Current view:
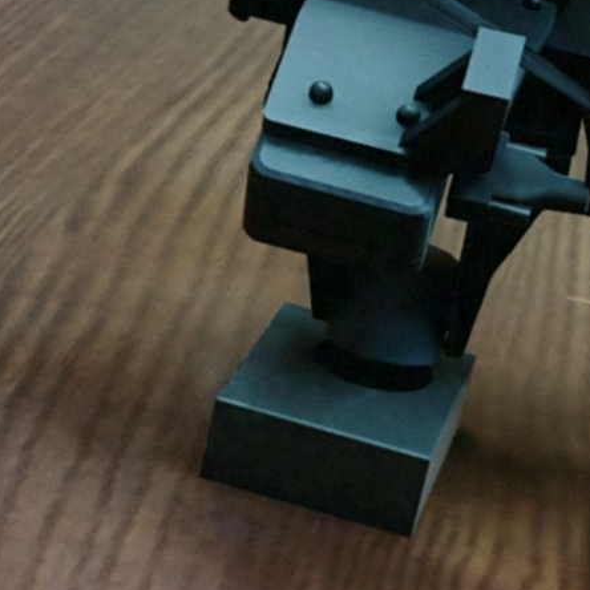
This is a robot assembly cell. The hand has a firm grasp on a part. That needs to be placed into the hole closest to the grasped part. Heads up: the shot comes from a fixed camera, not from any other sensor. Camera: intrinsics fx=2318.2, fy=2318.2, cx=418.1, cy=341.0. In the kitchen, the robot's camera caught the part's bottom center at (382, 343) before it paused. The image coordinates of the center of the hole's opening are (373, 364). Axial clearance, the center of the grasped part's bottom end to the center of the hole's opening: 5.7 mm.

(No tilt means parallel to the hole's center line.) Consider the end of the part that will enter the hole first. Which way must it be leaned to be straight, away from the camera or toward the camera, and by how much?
Away from the camera, 5°

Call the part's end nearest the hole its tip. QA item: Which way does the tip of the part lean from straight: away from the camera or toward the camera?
The tip leans 5° toward the camera.

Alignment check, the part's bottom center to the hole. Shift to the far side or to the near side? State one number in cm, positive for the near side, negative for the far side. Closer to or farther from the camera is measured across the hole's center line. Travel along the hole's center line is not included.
0.19

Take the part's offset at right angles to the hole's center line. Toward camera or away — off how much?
1.9 mm away from the camera.
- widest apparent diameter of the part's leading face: 120 px
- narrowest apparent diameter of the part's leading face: 35 px
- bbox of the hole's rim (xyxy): [313, 337, 433, 391]
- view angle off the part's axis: 73 degrees
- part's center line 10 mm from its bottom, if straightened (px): (390, 309)
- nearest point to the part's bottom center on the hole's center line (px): (378, 345)
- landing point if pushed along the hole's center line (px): (377, 362)
